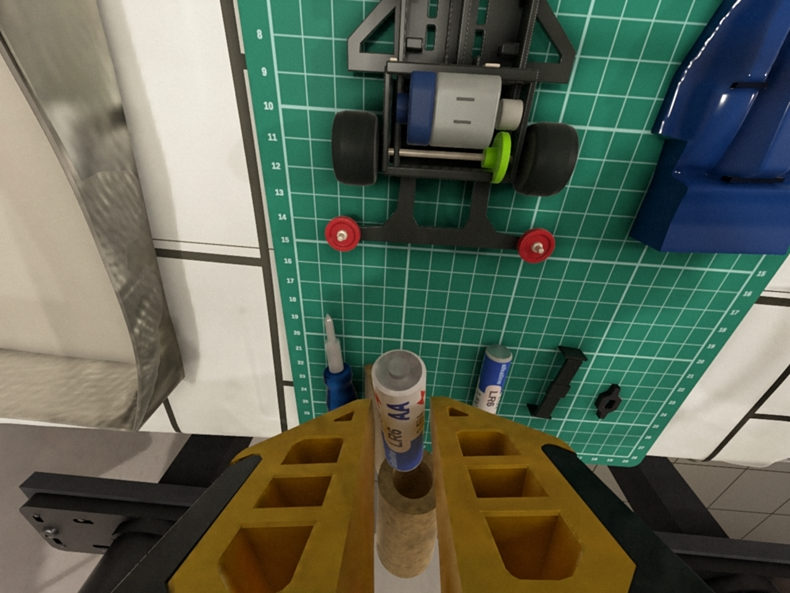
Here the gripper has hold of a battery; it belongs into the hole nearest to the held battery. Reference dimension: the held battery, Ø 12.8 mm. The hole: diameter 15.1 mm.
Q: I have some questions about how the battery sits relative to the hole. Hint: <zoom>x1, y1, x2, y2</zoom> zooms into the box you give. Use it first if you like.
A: <zoom>300, 310, 530, 540</zoom>
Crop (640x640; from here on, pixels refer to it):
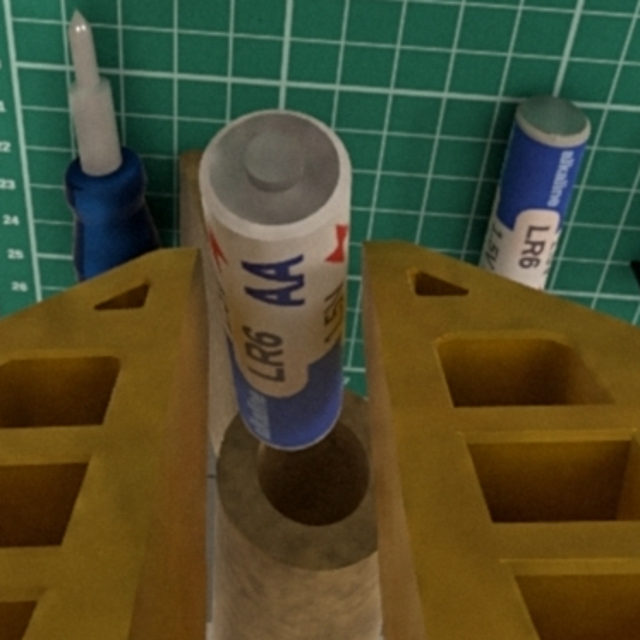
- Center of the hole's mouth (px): (312, 466)
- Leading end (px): (289, 395)
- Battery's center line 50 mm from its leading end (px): (274, 161)
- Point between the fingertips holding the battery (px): (283, 272)
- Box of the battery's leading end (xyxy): [237, 343, 341, 453]
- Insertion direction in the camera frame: [-0.04, 0.87, 0.49]
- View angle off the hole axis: 31°
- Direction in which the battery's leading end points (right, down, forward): [0.05, 0.73, 0.68]
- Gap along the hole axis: 16.2 mm
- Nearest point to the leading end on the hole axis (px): (322, 388)
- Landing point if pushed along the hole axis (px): (282, 472)
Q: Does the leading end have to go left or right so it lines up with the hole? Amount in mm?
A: Right, 3.8 mm
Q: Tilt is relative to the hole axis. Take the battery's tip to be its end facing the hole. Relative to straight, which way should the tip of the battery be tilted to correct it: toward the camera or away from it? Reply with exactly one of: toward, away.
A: toward
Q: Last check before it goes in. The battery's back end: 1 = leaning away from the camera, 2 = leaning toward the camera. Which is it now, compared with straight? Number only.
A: 2
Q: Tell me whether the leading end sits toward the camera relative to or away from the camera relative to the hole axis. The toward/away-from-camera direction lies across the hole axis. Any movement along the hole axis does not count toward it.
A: Toward
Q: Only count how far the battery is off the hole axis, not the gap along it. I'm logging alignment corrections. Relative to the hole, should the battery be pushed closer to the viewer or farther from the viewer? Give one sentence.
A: It should be pushed farther from the viewer.
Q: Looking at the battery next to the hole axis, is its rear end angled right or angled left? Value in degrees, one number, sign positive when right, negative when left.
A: -3
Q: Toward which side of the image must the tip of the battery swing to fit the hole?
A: Left
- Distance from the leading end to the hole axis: 4.1 mm
